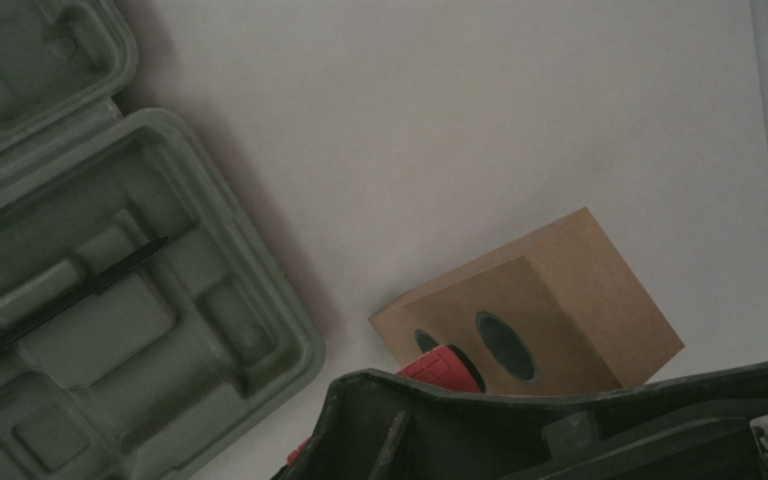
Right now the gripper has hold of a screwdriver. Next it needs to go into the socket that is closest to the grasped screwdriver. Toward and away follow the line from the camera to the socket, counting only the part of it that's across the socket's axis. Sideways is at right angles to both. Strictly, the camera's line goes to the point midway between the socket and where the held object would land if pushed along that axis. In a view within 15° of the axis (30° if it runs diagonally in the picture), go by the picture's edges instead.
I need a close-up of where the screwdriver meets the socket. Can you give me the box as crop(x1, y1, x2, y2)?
crop(430, 250, 580, 400)
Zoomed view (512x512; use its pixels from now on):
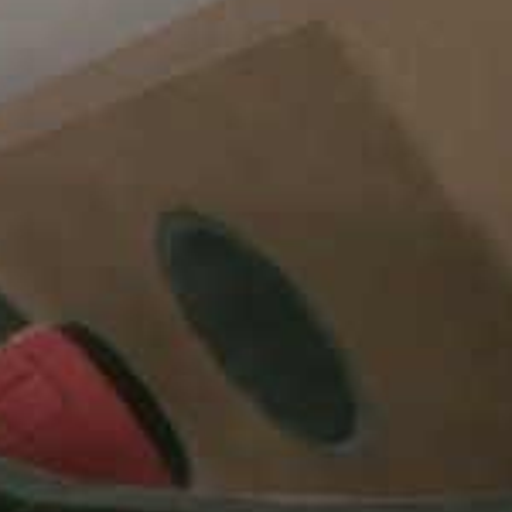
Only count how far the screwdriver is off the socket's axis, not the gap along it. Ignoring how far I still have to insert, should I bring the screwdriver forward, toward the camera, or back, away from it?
I should bring it back.
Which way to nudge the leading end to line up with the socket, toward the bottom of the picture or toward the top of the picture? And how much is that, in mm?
2.5 mm down
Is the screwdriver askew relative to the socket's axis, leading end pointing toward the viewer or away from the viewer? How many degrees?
6.8 degrees toward
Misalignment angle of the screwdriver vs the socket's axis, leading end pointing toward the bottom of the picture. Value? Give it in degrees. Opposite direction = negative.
2.1
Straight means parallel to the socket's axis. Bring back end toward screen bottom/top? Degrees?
Toward screen bottom, 2.1°
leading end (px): (141,392)
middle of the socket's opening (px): (260,335)
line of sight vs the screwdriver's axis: 78.5 degrees
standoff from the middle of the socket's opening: 12.3 mm
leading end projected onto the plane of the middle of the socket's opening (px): (250,305)
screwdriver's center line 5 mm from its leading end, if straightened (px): (95,429)
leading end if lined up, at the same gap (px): (152,423)
